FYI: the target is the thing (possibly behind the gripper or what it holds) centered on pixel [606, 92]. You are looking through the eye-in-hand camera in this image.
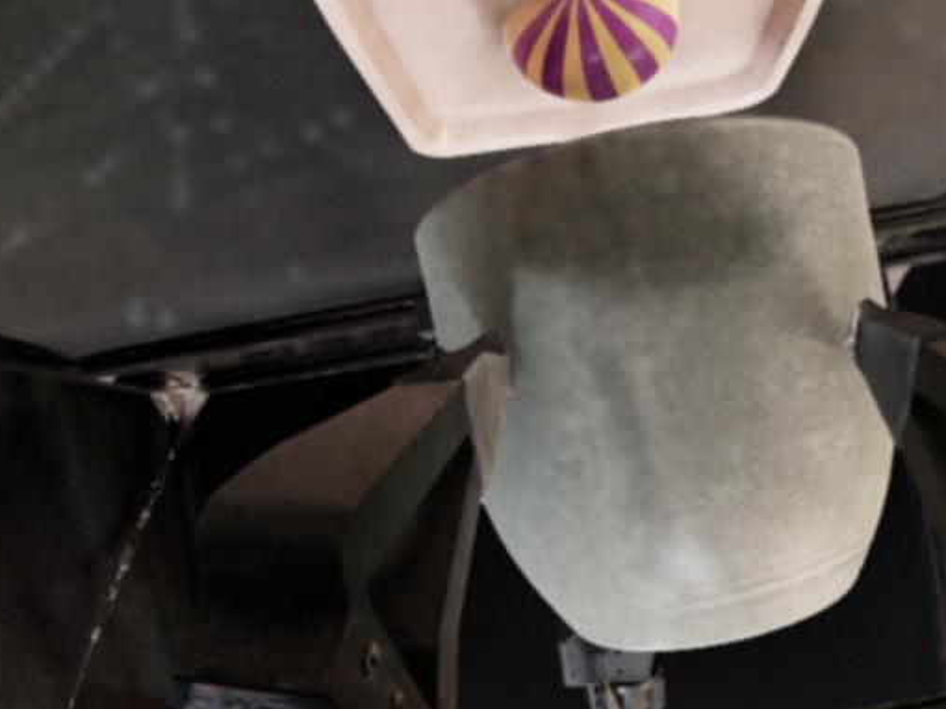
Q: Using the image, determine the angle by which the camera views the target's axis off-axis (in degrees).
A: 63.6

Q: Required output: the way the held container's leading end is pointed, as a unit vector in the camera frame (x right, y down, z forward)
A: [-0.18, -0.96, 0.21]

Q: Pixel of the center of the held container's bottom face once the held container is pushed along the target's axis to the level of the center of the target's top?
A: [614, 77]

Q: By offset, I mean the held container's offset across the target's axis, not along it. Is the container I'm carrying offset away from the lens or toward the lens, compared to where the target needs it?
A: It's offset toward the lens.

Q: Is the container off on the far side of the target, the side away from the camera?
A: No

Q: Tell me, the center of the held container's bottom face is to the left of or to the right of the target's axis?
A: right

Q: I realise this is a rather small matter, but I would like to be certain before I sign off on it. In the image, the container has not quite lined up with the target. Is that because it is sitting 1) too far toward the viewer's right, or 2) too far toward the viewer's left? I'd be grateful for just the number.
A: 1

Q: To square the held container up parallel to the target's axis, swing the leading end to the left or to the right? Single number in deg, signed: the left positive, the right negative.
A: 0.4

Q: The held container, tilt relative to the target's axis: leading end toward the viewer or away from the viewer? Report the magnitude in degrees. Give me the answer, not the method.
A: 1.3° toward
